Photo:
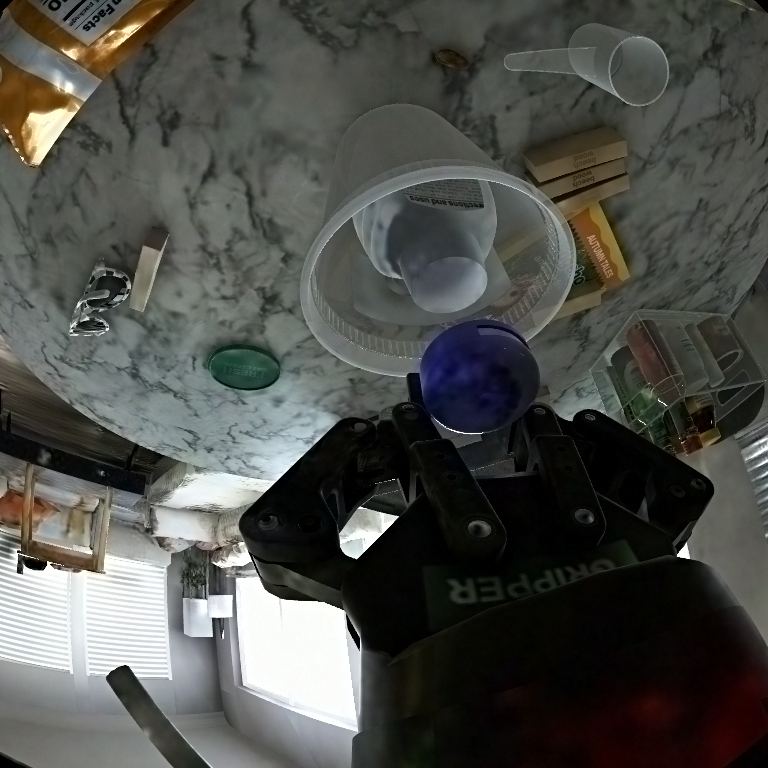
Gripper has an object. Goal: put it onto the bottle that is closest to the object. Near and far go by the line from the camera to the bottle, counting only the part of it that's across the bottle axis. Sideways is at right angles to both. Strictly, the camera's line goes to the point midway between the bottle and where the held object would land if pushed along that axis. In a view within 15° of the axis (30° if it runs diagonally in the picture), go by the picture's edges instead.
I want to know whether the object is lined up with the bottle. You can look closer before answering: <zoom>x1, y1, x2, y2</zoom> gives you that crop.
<zoom>370, 180, 590, 400</zoom>
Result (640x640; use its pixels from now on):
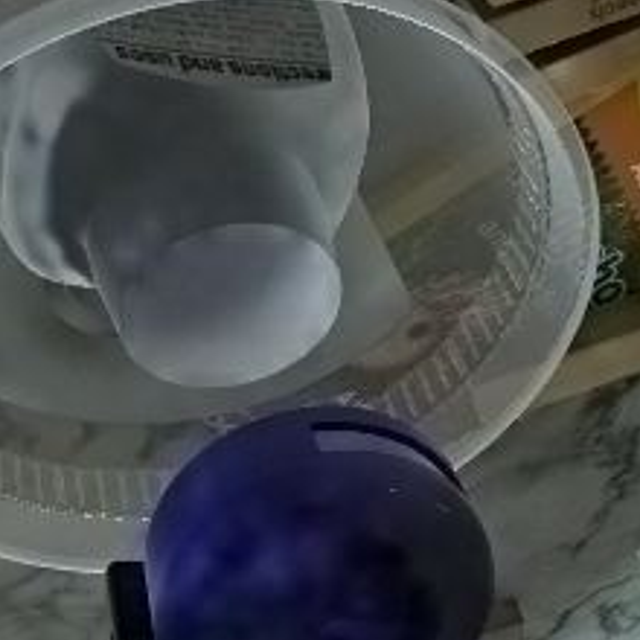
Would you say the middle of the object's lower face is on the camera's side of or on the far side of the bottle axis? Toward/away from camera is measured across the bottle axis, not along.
far side
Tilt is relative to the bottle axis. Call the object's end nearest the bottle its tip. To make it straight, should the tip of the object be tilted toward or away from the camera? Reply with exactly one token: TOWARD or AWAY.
TOWARD
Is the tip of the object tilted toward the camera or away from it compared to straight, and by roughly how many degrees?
Away from the camera, 19°
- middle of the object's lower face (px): (307, 546)
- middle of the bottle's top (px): (231, 311)
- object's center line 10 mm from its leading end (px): (325, 600)
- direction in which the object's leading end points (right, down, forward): [-0.01, -0.65, 0.76]
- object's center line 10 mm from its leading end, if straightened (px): (327, 618)
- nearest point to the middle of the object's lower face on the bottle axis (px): (291, 509)
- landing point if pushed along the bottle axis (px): (249, 353)
